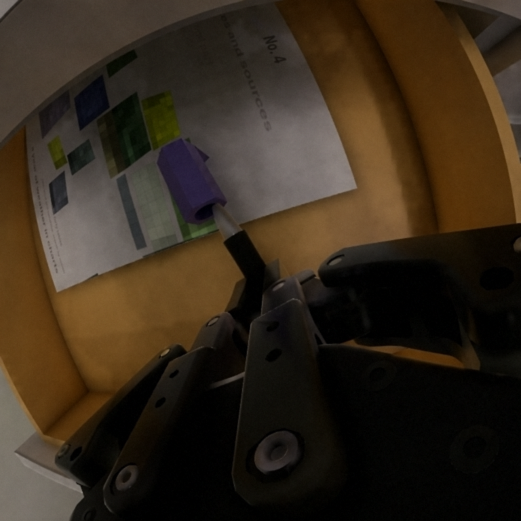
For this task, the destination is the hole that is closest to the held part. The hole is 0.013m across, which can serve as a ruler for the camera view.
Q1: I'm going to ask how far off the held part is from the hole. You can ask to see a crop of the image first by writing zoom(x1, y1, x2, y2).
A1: zoom(140, 160, 290, 310)
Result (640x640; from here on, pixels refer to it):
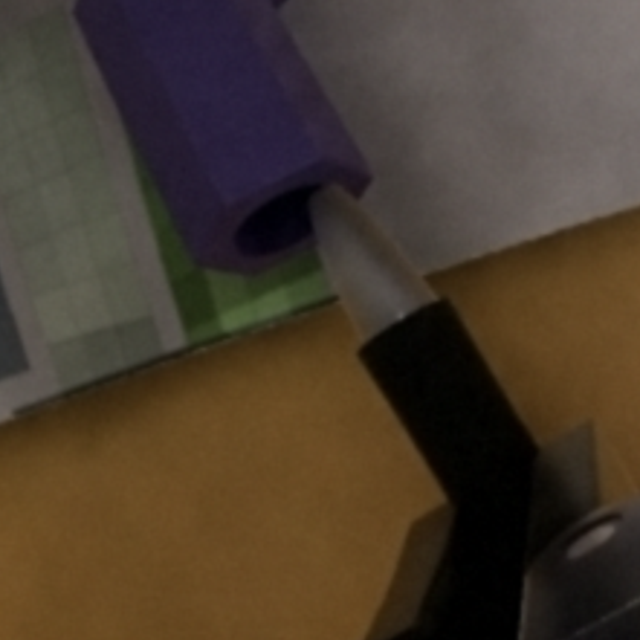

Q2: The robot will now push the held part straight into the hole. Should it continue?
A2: Not yet. Tilt the held part's tail end 13.7° nearer to the camera, pivoting on its leading end. Shift the held part 0.50 cm to the left and 0.48 cm further from the camera. Then guide it straight in.

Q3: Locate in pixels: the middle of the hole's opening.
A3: x=285, y=221

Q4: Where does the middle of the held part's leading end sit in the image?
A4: x=321, y=191

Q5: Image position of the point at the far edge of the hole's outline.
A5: x=298, y=242

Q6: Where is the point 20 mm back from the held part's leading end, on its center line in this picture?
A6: x=417, y=348

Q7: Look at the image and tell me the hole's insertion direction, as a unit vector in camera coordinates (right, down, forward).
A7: [-0.50, -0.84, 0.19]

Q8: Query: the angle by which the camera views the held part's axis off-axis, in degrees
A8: 77.3°

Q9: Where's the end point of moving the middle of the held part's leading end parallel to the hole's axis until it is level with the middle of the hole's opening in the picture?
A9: x=315, y=182

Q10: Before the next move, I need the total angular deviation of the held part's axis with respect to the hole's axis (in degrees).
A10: 13.9°
